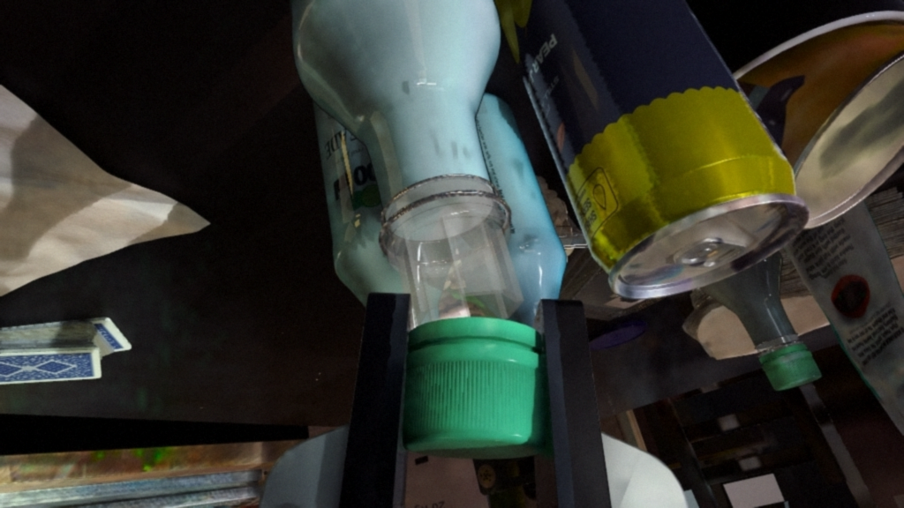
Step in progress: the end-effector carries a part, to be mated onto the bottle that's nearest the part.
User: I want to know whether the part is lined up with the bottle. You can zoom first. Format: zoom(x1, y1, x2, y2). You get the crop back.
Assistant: zoom(380, 258, 630, 508)
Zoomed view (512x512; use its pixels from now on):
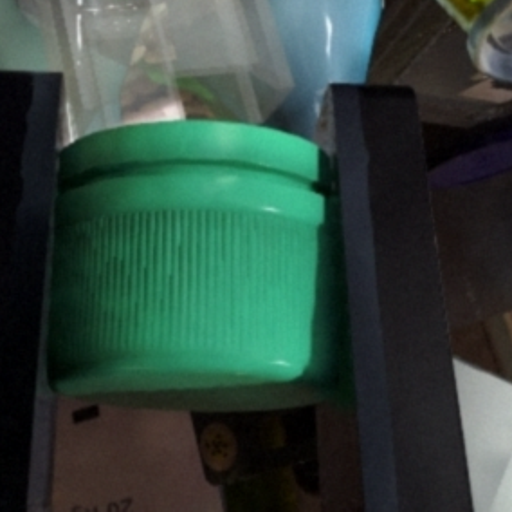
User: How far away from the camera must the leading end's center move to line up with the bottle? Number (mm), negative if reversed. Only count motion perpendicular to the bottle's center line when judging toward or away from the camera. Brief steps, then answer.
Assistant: Leading end at (193, 168), bottle at (179, 116)
Gap along the axis ≈ 3.7 mm
Pushed straight on, it lands at (183, 129)
Its miss has a component of 14.0 px away from the camera
Scale that way ≈ 3.84 px/mm
Offset = 14.0 / 3.84 = 3.6 mm
Answer: -3.6
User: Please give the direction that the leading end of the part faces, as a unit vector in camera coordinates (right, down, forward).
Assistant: [0.03, -0.89, 0.46]
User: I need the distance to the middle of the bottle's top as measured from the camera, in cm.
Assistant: 9.7 cm
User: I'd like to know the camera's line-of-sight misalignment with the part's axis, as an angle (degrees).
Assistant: 72°
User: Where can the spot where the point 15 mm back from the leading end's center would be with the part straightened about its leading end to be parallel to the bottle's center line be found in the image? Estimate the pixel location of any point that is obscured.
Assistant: (236, 338)
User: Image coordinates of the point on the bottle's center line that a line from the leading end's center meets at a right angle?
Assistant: (189, 156)
